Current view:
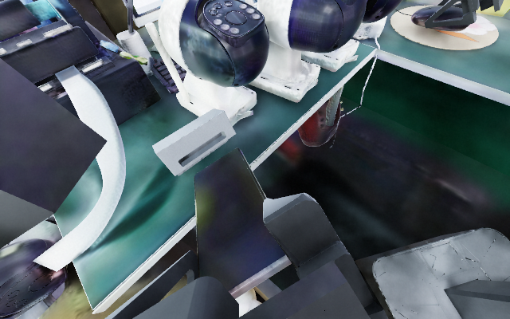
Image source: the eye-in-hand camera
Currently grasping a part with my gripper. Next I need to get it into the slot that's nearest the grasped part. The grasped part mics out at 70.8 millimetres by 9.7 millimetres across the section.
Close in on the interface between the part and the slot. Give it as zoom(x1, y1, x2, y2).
zoom(100, 79, 340, 319)
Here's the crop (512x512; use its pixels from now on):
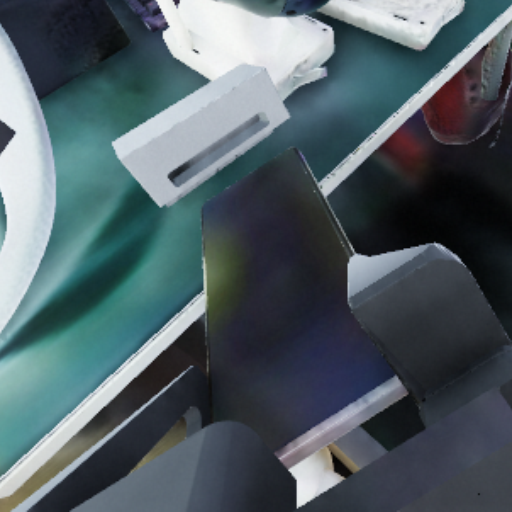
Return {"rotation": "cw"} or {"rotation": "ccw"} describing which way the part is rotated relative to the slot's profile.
{"rotation": "ccw"}
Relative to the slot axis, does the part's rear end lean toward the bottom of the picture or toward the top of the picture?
Down
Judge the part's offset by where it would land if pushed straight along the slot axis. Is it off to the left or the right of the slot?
right
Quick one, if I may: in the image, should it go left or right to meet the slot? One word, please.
left
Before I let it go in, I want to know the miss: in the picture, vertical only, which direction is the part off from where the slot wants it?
Down
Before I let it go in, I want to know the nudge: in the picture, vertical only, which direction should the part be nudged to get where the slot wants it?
Up
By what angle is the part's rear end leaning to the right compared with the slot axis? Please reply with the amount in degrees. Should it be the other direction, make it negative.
-16
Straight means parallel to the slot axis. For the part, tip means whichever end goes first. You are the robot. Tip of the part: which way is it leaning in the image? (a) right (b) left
a
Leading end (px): (251, 178)
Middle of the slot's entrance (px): (221, 147)
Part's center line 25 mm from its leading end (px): (256, 200)
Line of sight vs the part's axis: 31°
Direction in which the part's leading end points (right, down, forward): [-0.30, -0.48, 0.82]
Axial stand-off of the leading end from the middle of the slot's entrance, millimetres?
Hard to tell from this far: roughly 7 to 33 mm. A closer look would settle it.
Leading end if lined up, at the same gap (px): (230, 154)
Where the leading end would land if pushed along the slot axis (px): (241, 171)
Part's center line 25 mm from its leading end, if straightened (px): (268, 191)
